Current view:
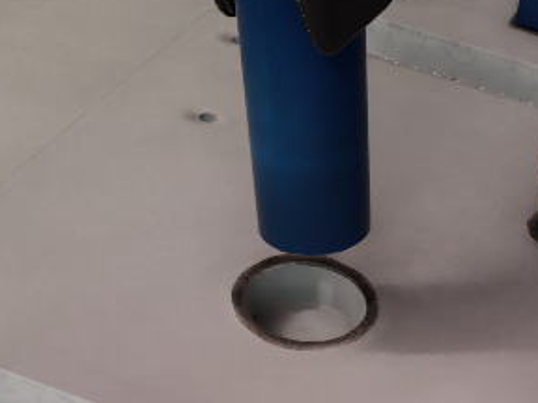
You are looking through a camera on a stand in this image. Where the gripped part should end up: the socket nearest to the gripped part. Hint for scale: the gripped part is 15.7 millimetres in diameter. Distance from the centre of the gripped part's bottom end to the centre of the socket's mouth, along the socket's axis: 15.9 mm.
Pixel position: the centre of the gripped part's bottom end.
x=314, y=228

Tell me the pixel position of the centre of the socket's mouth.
x=306, y=300

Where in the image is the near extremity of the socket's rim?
x=302, y=341

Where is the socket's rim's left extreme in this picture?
x=244, y=294

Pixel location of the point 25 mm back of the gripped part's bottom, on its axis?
x=303, y=53

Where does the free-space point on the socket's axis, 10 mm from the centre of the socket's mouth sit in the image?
x=310, y=248

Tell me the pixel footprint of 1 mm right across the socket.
6.6

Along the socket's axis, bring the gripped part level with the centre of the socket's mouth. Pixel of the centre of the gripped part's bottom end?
x=307, y=314

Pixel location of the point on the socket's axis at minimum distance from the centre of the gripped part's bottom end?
x=313, y=215

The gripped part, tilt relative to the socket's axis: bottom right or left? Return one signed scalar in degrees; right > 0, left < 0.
8

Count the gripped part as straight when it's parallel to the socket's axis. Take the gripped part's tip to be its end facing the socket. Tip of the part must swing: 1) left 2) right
1

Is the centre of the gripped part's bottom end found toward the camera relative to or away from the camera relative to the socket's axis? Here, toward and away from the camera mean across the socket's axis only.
toward

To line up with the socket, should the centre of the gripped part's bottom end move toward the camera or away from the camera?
away

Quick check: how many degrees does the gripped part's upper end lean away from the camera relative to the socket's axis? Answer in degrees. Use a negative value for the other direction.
6
